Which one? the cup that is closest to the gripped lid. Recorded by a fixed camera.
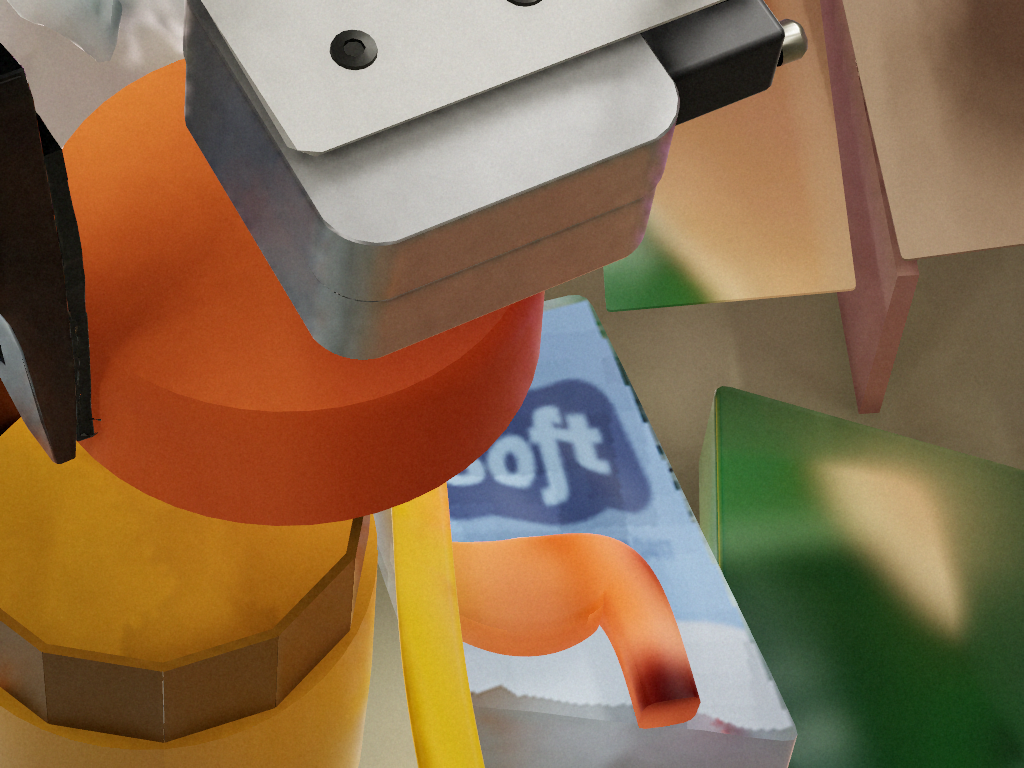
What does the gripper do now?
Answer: Tilt the gripped lid's upper end 5.0° toward the camera, pivoting on its lower end. Shift the gripped lid 19.6 mm left and 14.3 mm toward the camera. Then guide it straight on.
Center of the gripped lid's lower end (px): [289, 327]
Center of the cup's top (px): [148, 473]
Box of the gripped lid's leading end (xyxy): [35, 142, 541, 531]
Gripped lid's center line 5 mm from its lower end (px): [288, 304]
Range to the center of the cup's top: 47.3 cm
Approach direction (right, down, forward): [-0.07, 0.55, 0.83]
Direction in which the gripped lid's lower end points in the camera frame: [-0.04, 0.62, 0.78]
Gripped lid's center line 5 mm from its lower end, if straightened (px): [289, 307]
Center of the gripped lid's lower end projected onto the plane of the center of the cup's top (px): [287, 388]
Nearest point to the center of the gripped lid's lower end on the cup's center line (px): [146, 413]
